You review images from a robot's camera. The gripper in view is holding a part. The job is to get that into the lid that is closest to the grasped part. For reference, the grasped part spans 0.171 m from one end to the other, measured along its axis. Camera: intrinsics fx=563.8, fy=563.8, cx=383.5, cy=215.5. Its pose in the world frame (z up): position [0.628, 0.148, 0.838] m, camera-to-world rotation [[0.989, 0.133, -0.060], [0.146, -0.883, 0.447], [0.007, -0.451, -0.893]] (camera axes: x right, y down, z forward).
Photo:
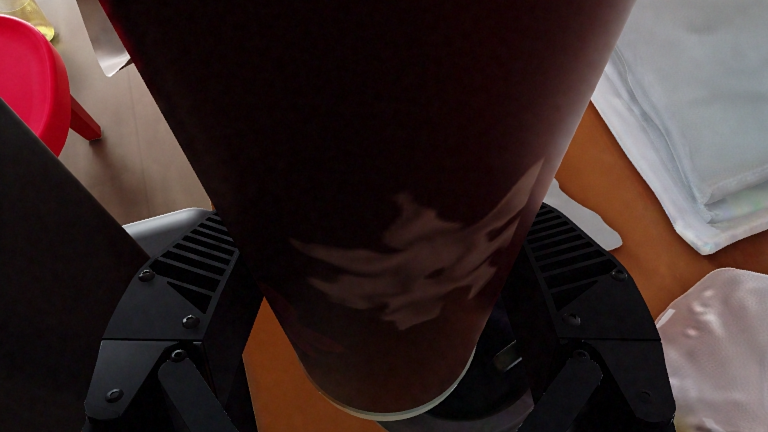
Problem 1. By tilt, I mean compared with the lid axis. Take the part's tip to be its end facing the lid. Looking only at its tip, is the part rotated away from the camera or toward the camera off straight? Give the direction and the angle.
Toward the camera, 8°
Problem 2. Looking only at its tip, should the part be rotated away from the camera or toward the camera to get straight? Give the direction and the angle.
Away from the camera, 8°
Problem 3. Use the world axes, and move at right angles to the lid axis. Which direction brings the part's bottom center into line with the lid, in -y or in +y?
+y
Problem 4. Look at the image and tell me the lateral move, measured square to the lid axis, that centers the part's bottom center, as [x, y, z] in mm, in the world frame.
[25.7, 9.1, 0.0]
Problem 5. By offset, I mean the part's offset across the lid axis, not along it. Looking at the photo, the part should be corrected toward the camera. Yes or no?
No
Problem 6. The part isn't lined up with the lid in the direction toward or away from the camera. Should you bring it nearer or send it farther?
Farther
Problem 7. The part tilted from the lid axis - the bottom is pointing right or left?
right
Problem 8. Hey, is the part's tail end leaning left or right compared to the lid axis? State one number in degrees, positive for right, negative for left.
-4
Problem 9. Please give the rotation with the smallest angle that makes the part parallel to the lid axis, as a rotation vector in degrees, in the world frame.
[9, 3, 0]
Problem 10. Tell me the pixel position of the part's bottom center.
(385, 333)
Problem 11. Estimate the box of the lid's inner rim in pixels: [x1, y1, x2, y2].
[362, 242, 544, 421]
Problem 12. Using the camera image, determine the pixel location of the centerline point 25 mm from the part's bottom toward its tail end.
(384, 303)
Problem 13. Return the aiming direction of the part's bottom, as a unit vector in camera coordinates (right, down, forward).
[0.02, 0.58, 0.81]
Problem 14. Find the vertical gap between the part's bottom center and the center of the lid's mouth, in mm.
7.3
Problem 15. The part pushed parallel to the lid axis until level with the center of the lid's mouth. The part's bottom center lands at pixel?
(385, 338)
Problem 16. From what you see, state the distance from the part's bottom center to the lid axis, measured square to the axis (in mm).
27.3
